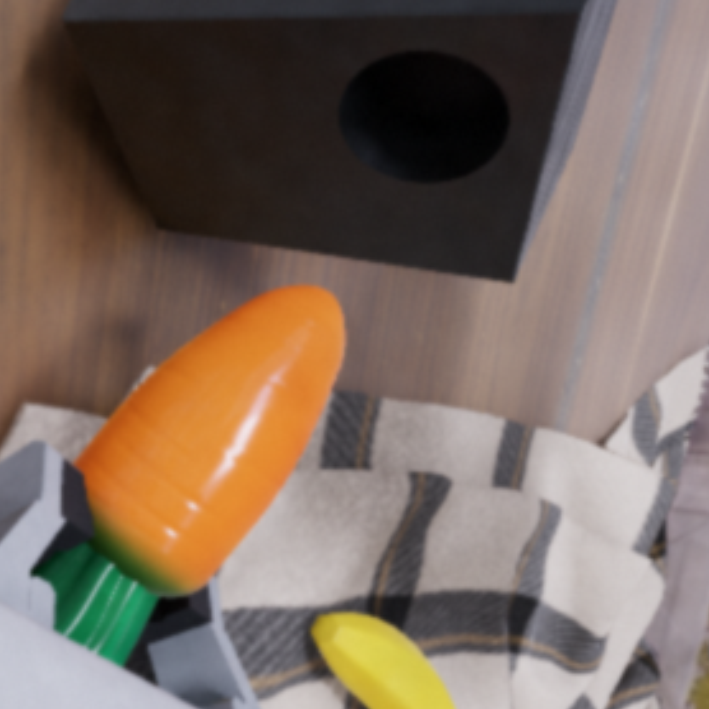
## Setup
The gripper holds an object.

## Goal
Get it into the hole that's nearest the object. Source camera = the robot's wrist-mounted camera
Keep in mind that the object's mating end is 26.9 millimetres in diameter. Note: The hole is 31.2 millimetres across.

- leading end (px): (328, 294)
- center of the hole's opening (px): (418, 123)
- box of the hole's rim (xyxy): [338, 50, 508, 182]
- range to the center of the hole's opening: 16.5 cm
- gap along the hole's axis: 2.97 cm
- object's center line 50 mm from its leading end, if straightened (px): (229, 507)
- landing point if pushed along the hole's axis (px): (384, 172)
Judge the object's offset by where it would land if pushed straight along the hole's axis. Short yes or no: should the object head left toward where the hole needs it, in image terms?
No
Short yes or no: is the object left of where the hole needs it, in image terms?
Yes
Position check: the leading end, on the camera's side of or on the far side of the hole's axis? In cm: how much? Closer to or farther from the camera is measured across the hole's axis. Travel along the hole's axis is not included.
far side, 1.47 cm
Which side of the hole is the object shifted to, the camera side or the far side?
The far side, 14.7 mm.
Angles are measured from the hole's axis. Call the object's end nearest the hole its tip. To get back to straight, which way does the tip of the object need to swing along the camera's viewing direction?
Away from the camera
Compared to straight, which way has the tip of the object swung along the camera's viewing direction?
Toward the camera
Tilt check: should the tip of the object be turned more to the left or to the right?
left
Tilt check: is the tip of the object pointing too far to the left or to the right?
right
